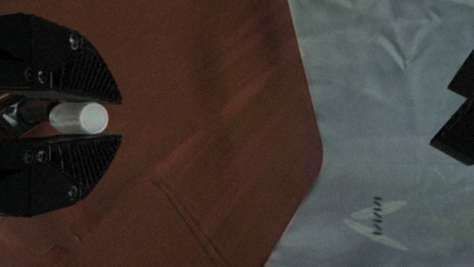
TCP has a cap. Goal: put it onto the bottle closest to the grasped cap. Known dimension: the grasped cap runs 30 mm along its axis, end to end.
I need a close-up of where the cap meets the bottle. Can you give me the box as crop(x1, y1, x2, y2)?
crop(20, 80, 120, 180)
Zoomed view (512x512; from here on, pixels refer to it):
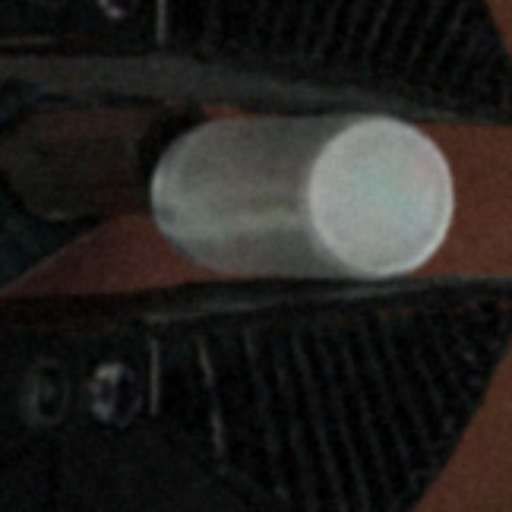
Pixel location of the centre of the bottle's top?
[178, 159]
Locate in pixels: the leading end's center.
[231, 196]
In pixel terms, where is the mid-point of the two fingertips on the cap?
[407, 199]
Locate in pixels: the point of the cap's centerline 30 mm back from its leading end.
[382, 197]
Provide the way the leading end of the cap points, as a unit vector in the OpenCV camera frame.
[-0.78, -0.03, 0.63]
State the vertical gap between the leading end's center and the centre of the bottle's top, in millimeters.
6.6 mm
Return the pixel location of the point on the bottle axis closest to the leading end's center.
[211, 158]
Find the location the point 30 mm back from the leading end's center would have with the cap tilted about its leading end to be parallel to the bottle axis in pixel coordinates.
[396, 196]
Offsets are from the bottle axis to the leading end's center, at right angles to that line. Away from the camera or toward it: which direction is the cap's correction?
Toward the camera.
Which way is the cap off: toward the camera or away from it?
Away from the camera, 2.0 mm.
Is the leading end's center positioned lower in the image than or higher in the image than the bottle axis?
Lower
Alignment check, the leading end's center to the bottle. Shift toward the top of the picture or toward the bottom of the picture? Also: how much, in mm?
Up, 4.0 mm
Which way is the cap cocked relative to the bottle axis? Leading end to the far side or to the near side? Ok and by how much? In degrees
Far side, 3 degrees
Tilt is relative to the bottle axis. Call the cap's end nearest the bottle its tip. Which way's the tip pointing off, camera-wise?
Away from the camera.
